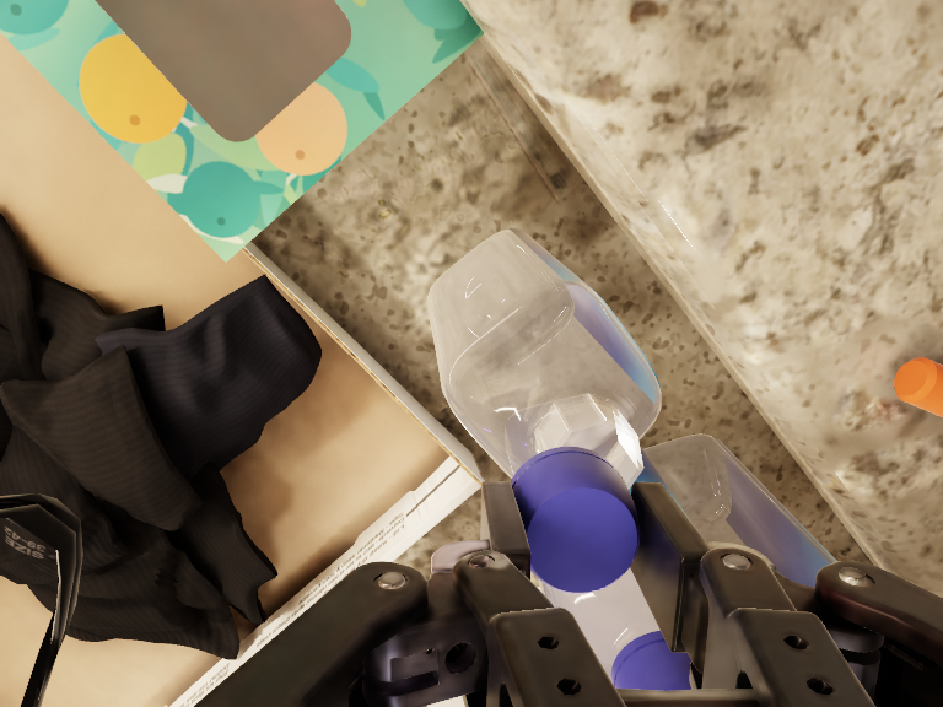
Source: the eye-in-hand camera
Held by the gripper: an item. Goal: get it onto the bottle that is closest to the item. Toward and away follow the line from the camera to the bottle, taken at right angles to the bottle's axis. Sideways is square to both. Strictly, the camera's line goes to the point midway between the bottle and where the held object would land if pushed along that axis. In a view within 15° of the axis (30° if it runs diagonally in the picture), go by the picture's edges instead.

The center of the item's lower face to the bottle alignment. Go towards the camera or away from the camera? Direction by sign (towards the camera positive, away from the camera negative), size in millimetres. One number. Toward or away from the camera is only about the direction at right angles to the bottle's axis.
3.2
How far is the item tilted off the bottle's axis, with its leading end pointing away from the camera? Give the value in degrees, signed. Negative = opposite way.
10.1
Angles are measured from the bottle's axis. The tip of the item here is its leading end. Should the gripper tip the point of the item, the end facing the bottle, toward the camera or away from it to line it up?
Toward the camera
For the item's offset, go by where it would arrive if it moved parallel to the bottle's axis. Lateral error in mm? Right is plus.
-11.7 mm
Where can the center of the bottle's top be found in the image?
(596, 464)
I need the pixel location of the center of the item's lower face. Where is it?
(565, 504)
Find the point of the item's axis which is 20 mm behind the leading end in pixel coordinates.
(580, 538)
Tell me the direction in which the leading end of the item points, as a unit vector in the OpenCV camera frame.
[-0.04, -0.16, 0.99]
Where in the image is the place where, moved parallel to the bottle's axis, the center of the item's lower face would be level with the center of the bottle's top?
(560, 493)
